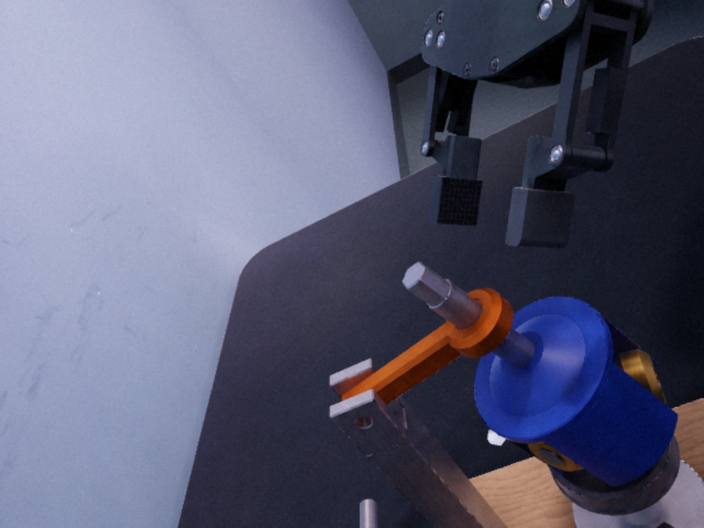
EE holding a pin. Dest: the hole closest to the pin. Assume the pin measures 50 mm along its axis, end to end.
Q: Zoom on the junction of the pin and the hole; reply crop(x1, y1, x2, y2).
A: crop(300, 378, 450, 528)
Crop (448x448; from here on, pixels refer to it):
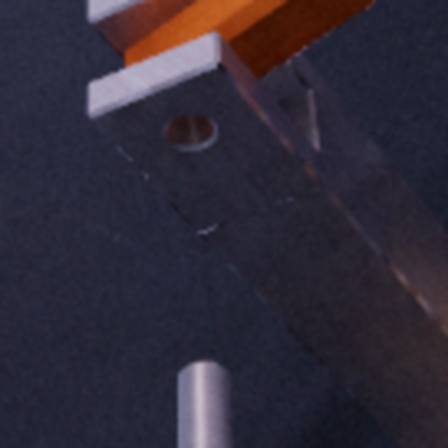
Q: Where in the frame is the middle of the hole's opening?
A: (190, 132)
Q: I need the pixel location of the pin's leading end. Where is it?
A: (204, 371)
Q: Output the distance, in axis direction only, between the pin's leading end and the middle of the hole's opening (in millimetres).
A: 35.1 mm
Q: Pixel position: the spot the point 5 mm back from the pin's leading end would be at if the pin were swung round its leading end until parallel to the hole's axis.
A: (205, 411)
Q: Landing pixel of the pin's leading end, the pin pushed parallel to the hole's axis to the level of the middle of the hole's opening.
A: (193, 128)
